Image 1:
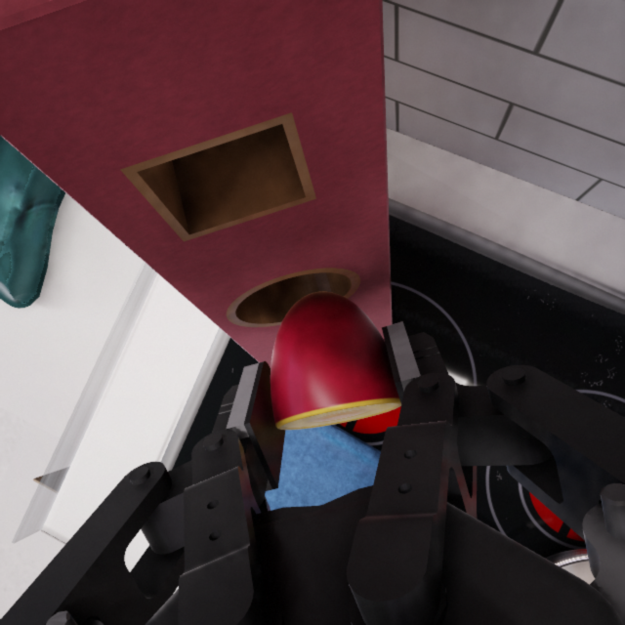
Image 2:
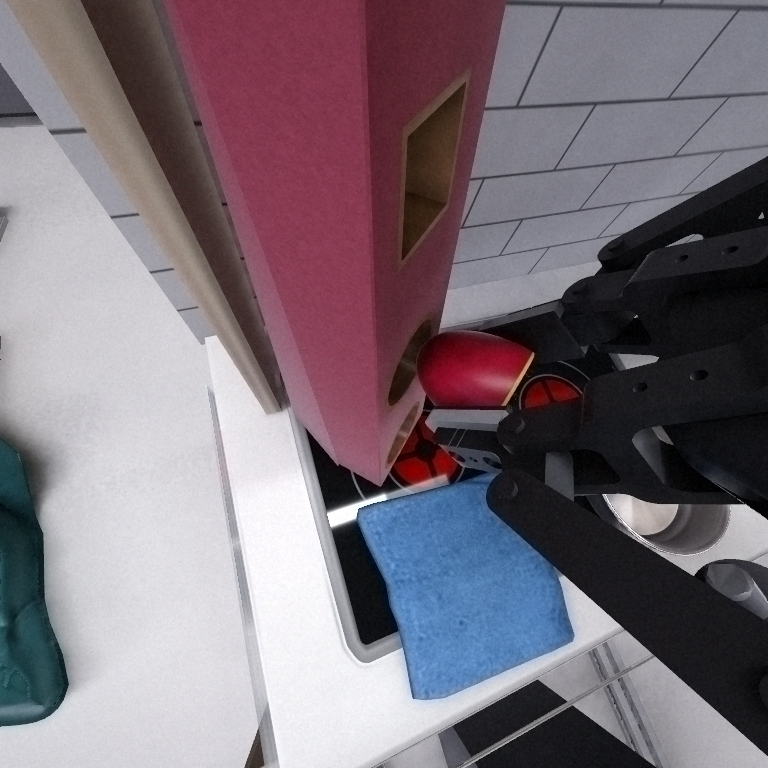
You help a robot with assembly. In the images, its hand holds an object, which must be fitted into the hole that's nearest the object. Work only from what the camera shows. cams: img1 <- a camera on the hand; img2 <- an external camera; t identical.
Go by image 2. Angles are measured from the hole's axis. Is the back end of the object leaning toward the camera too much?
Yes
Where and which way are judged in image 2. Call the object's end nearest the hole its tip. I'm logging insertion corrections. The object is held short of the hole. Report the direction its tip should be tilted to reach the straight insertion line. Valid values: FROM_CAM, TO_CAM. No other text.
TO_CAM
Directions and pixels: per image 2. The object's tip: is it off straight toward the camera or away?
Away, by 2°.
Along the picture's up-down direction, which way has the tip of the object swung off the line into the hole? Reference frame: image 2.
Upward
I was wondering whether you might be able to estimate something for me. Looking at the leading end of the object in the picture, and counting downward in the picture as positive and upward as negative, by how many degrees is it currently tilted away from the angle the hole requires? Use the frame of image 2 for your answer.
-5°
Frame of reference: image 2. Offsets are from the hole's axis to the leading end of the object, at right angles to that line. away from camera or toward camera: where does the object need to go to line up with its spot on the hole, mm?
toward camera, 3 mm
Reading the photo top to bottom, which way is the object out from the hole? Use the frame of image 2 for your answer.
Toward the top
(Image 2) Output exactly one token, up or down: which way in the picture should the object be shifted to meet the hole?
down
